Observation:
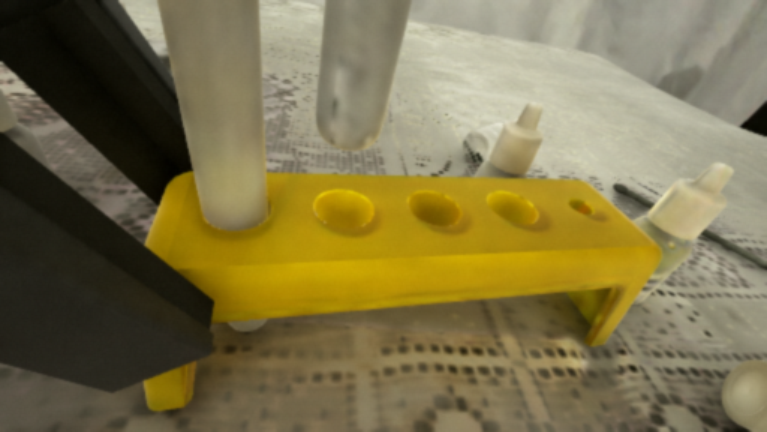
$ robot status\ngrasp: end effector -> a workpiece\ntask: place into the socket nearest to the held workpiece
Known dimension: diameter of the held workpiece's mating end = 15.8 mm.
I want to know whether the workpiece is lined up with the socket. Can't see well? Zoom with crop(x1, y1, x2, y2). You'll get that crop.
crop(180, 0, 510, 330)
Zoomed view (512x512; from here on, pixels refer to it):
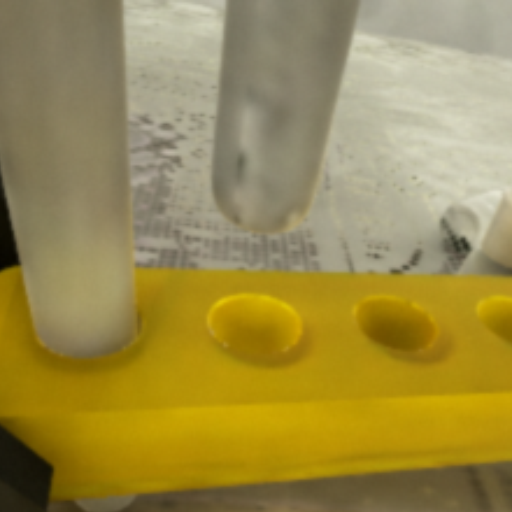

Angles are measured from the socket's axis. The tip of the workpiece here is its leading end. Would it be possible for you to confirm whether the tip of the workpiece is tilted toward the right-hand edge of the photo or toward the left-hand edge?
It is tilted toward the left-hand edge.

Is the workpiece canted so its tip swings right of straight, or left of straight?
Left

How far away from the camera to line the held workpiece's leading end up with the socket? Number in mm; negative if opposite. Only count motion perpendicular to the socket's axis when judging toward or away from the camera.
-1.2

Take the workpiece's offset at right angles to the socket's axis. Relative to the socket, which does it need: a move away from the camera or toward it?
toward

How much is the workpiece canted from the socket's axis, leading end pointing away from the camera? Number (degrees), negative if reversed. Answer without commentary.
0

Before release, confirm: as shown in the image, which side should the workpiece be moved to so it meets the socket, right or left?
Right

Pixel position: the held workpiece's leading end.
[258, 217]

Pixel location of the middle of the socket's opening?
[255, 322]

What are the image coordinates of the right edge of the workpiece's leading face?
[300, 225]

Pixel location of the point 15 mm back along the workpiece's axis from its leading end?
[274, 121]

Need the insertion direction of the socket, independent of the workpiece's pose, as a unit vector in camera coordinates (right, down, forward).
[-0.18, 0.76, 0.62]

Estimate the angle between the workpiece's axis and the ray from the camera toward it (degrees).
63

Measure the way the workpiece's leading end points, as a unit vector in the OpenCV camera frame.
[-0.21, 0.76, 0.61]

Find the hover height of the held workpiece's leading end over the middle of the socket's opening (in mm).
19.7

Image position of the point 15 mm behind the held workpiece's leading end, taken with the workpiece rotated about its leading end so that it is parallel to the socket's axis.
[270, 121]

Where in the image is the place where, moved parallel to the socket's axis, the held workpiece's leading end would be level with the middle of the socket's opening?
[246, 316]

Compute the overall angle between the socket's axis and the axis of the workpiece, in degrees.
2
